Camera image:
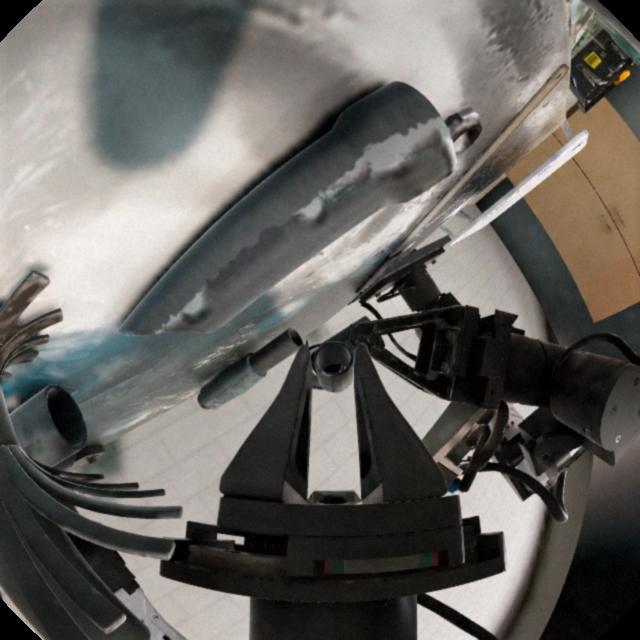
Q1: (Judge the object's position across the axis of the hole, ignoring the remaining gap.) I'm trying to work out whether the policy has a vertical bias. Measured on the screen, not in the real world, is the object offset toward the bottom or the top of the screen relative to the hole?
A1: Bottom
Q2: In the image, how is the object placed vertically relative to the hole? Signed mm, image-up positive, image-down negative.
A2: -5 mm
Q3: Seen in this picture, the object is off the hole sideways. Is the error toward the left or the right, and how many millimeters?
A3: Toward the right, 9 mm
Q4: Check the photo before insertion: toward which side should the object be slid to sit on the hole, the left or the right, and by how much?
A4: The left, 9 mm
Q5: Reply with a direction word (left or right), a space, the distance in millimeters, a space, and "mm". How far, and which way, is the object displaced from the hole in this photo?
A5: right 9 mm
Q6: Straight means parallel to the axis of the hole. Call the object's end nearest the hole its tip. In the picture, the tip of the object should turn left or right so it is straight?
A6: left
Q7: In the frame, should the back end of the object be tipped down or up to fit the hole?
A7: down
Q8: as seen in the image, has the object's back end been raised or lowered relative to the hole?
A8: it's been raised.
